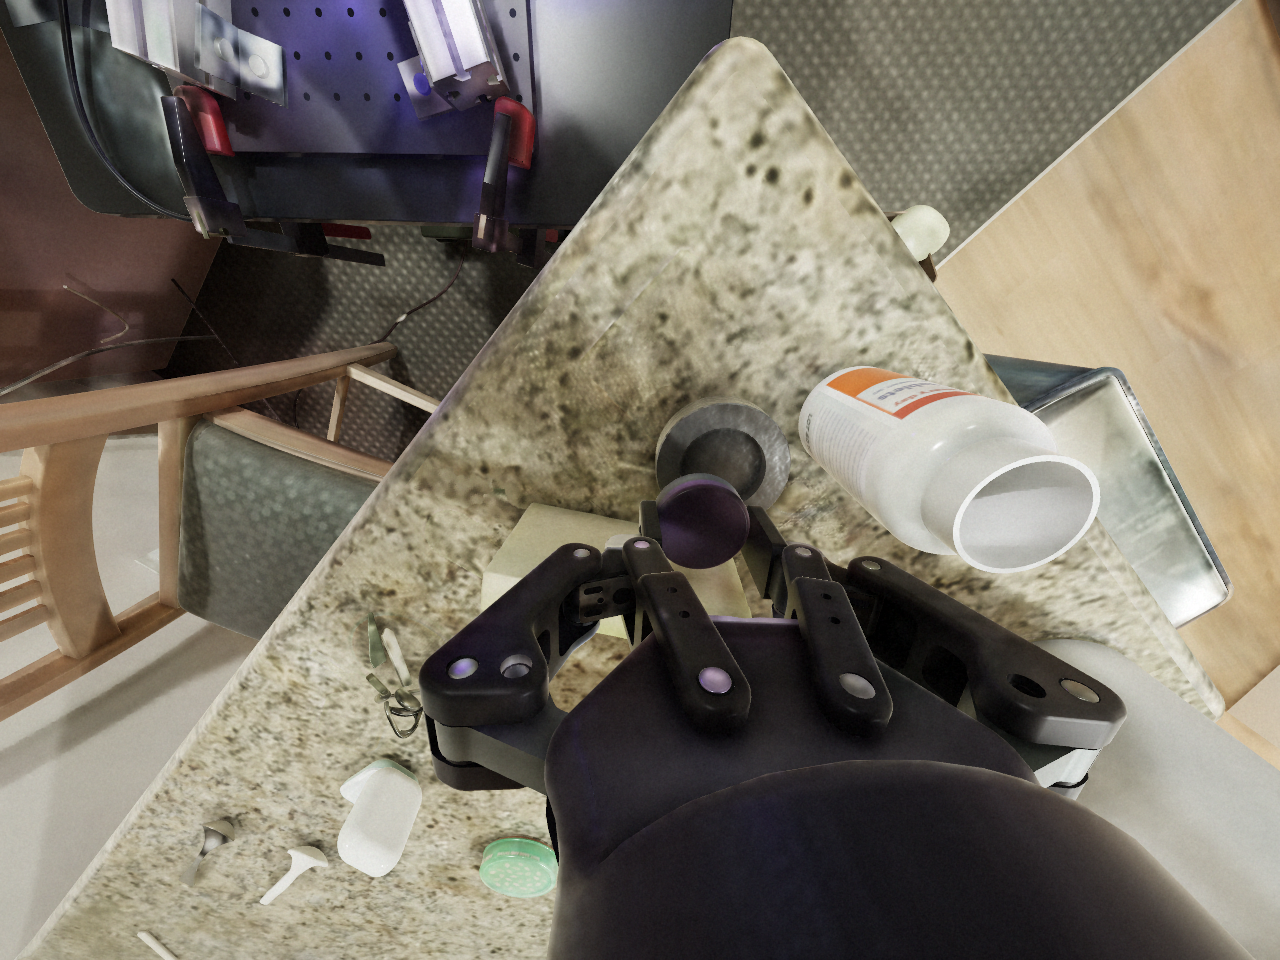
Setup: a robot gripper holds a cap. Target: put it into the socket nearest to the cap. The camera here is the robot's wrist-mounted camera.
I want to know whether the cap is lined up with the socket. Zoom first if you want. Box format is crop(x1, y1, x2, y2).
crop(570, 350, 820, 600)
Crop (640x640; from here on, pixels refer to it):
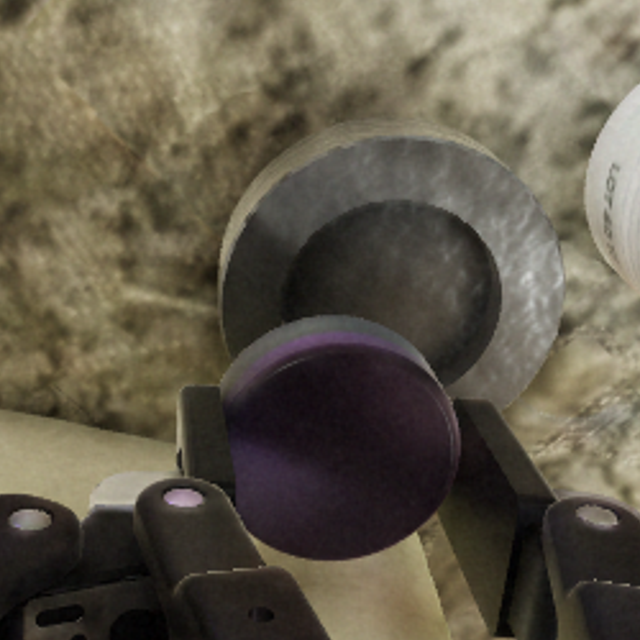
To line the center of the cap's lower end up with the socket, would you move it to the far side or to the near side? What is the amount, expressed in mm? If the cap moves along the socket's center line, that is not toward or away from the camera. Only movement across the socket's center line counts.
6.5 mm to the near side
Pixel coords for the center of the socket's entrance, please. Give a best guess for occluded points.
(390, 306)
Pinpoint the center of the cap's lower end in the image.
(325, 421)
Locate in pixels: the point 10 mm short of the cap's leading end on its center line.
(334, 450)
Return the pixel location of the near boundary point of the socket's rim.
(362, 205)
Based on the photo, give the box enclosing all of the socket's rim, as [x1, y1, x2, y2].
[280, 200, 501, 403]
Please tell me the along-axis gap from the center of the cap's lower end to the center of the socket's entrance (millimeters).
25.0
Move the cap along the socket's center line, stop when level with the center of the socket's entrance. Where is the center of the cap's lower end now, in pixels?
(313, 360)
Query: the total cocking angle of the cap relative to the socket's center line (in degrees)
4
